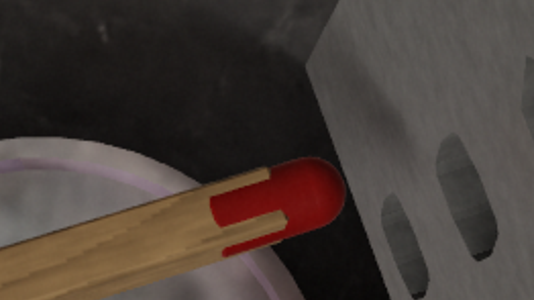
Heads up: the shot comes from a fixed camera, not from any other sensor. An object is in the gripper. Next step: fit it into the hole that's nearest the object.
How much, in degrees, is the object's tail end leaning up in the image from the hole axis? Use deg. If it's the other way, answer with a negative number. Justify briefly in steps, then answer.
Leading end at [343, 182]
30 mm back along its center line: [52, 273]
If it were straight, that would be at [53, 276]
The difference has a component of 3.5 px up in the image
At about 10.45 px/mm, that's 3.5 / 10.45 = 0.3 mm
Its tail end leans asin(0.3 / 30) = 1° that way, so its leading end points down in the image
Final answer: 1
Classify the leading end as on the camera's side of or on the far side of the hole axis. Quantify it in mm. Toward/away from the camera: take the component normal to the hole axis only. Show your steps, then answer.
Leading end at [343, 182], hole at [465, 197]
Gap along the axis ≈ 10.6 mm
Pushed straight in, it lands at [440, 150]
Its miss has a component of 8.6 px away from the camera
Scale that way ≈ 3.14 px/mm
Offset = 8.6 / 3.14 = 2.7 mm
Final answer: Far side, 2.7 mm
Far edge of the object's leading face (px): [337, 184]
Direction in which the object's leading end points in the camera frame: [0.94, -0.29, 0.17]
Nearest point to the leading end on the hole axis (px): [366, 230]
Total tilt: 1°
